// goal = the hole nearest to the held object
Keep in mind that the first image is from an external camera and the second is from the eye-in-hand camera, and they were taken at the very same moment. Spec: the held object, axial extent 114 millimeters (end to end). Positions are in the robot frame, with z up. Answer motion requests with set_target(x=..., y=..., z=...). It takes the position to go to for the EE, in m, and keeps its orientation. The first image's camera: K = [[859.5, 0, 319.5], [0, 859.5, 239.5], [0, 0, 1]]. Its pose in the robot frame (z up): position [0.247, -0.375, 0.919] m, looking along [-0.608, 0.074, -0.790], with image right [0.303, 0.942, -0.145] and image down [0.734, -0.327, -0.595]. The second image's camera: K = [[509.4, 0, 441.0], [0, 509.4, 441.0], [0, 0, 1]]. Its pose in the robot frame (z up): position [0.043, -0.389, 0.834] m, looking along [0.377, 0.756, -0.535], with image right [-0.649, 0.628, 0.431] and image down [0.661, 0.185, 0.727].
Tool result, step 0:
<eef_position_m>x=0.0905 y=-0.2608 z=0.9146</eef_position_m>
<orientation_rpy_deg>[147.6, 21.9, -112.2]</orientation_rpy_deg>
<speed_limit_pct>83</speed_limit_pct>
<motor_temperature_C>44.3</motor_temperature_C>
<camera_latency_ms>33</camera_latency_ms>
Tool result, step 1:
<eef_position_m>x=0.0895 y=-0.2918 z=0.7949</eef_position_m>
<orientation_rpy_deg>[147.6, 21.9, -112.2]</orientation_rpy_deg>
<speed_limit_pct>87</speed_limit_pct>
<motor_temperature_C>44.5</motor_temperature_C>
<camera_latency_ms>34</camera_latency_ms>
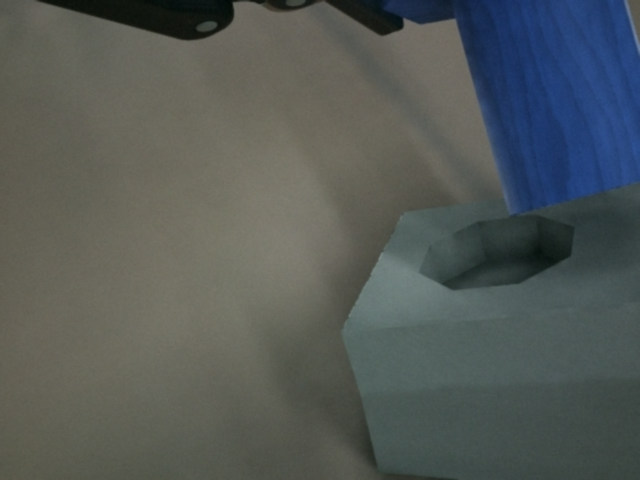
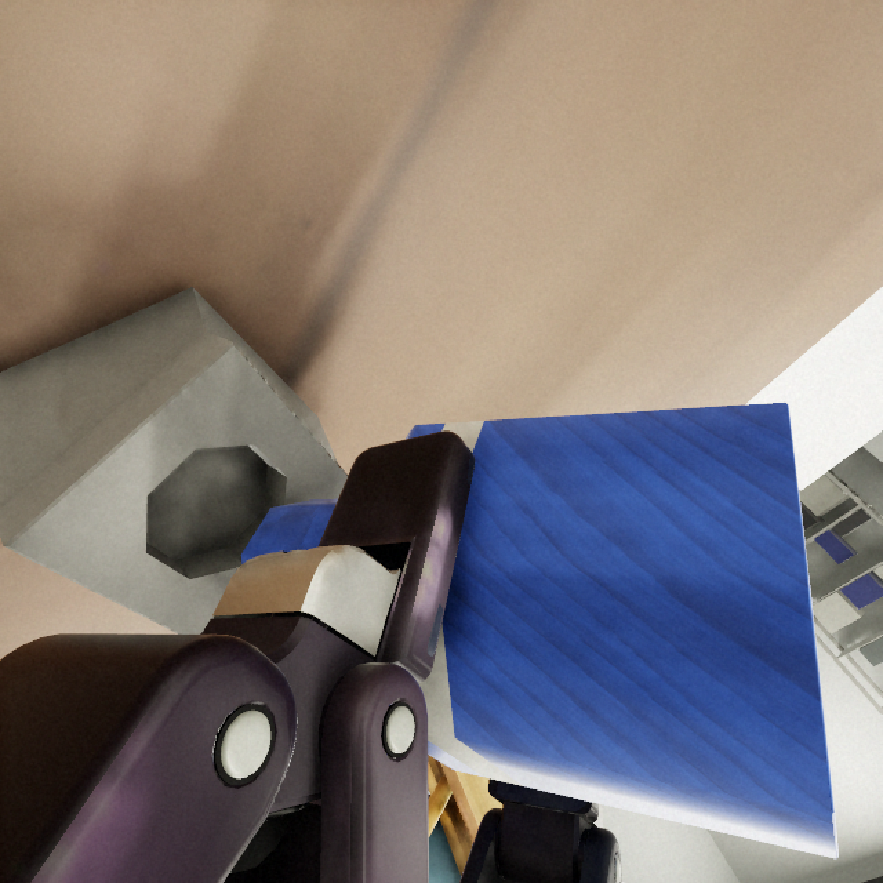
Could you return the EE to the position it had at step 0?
set_target(x=0.0905, y=-0.2608, z=0.9146)

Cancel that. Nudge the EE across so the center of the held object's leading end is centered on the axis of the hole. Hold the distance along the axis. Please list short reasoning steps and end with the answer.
Now at x=0.0895 y=-0.2918 z=0.7949
Move by x=-0.0085 y=-0.0207 z=-0.0050
x: 0.0895 - 0.0085 = 0.0810
y: -0.2918 - 0.0207 = -0.3125
z: 0.7949 - 0.0050 = 0.7899
Answer: set_target(x=0.0810, y=-0.3125, z=0.7899)
